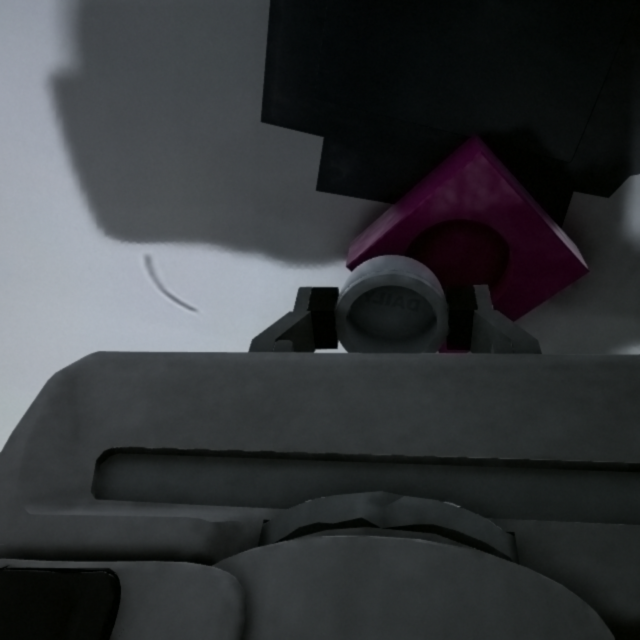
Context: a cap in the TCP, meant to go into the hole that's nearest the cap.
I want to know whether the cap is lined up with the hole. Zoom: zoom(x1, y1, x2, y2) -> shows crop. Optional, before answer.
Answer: zoom(250, 100, 600, 450)
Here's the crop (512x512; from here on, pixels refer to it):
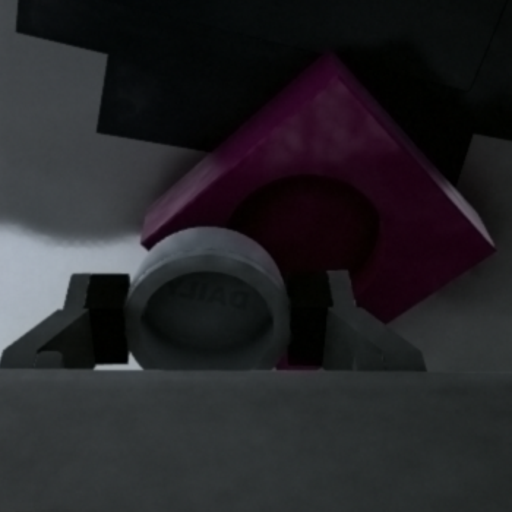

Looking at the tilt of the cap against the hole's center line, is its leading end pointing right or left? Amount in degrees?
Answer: Left, 1°

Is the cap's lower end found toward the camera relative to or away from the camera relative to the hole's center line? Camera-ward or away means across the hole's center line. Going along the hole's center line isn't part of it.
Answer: Away

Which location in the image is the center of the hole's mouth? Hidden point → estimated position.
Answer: x=301, y=249

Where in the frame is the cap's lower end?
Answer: x=207, y=289

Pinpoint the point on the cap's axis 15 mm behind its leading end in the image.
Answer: x=206, y=320

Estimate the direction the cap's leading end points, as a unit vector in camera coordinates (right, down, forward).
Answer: [0.12, -0.53, 0.84]

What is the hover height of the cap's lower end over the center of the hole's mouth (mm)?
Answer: 14.9 mm

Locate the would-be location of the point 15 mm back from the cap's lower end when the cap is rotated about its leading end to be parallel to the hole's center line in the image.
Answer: x=205, y=321

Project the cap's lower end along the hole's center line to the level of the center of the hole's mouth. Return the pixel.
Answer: x=208, y=261

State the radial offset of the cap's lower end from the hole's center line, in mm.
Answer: 25.0 mm
